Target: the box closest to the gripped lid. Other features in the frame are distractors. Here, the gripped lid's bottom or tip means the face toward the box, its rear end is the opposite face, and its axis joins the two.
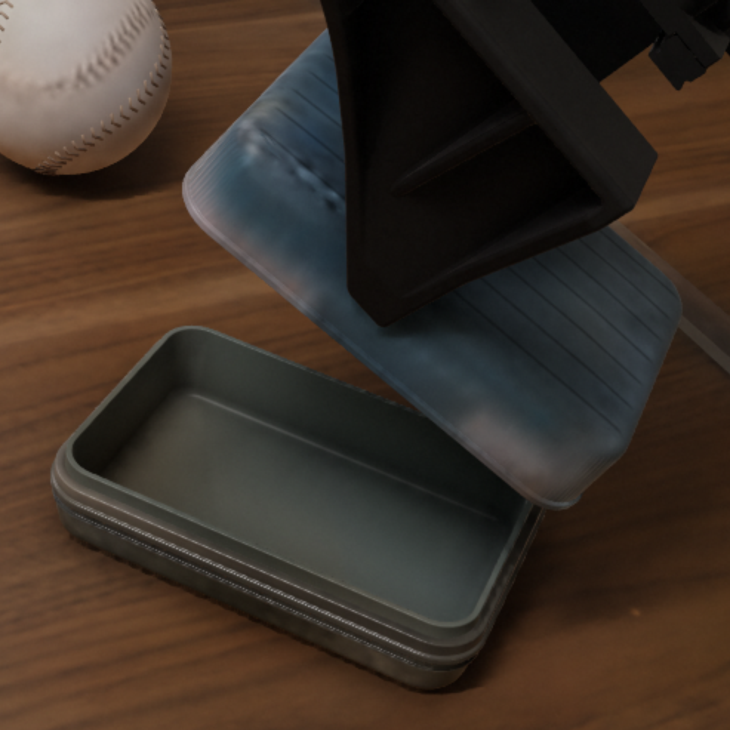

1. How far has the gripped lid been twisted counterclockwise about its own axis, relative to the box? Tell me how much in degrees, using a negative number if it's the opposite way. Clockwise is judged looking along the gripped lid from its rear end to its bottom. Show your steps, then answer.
Across its bottom, its midline runs from (237, 120) to (607, 432)
Matched to the box, that would run from (238, 119) to (606, 433)
So it's rolled about 1° counterclockwise
=> 1

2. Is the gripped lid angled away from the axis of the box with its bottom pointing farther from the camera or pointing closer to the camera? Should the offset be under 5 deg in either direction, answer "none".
Farther

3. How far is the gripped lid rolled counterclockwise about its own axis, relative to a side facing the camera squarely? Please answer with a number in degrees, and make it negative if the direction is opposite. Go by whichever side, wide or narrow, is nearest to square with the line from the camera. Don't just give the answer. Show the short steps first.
Across its bottom, its midline runs from (237, 120) to (607, 432)
Square to the camera, that would run from (250, 109) to (599, 447)
So it's rolled about 6° counterclockwise
=> 6

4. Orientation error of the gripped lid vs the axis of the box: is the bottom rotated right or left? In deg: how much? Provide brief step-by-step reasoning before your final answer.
Bottom at (424, 278)
10 mm back along its center line: (447, 254)
If it were straight, that would be at (433, 244)
The difference has a component of 16.3 px right
At about 4.16 px/mm, that's 16.3 / 4.16 = 3.9 mm
Its rear end leans asin(3.9 / 10) = 23° that way, so its bottom points left
=> Left, 23 deg

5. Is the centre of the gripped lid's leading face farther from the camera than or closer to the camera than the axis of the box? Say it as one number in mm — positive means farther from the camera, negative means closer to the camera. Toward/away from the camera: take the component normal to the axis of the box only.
11.6

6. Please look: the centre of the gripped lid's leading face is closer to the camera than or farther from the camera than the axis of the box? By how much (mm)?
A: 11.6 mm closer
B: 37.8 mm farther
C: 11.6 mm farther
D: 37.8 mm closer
C

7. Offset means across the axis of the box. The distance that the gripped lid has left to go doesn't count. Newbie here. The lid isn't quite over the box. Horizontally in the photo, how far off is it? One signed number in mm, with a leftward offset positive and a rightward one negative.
-17.6 mm
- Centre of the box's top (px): (310, 461)
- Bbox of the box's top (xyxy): [48, 315, 552, 640]
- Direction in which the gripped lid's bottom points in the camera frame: [-0.49, 0.51, 0.71]
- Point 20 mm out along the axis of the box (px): (322, 404)
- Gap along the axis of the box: 56.9 mm
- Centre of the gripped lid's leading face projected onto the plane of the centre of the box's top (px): (380, 449)
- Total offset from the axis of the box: 21.1 mm
